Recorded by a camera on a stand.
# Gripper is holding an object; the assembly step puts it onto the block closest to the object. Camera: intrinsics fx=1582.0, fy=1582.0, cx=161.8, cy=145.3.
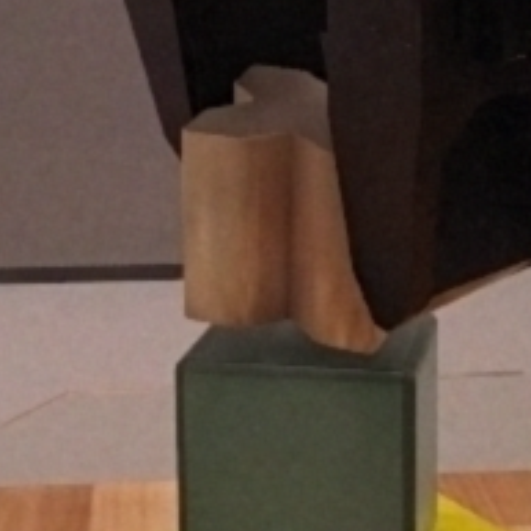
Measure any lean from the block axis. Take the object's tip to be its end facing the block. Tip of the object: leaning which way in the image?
Left
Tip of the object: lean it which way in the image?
Right
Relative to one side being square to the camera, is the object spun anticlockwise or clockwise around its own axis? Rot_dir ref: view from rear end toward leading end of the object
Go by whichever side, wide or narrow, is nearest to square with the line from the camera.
Clockwise
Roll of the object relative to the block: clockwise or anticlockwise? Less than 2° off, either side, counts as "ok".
Clockwise
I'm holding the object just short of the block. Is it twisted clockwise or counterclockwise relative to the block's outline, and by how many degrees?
Clockwise, 8.8 degrees.
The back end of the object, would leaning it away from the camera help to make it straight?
Yes
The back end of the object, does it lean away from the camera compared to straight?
No
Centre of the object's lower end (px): x=309, y=292
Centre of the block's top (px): x=312, y=333
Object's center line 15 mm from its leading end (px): x=312, y=184
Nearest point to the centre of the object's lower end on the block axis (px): x=311, y=292
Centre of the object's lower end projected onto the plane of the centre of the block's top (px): x=309, y=333
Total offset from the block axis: 0.3 mm
